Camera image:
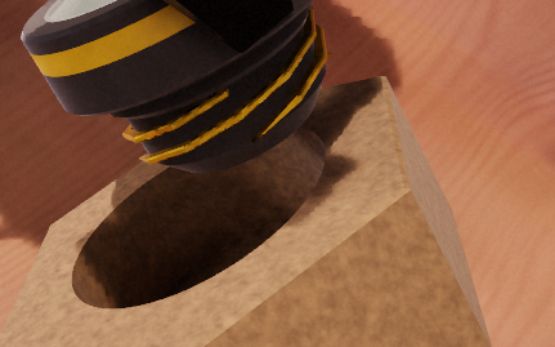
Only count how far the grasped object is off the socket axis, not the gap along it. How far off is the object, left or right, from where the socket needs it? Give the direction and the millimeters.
15.7 mm right

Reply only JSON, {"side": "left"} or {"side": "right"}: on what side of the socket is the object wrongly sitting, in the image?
{"side": "right"}

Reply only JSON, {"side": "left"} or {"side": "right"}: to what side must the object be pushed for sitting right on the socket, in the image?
{"side": "left"}
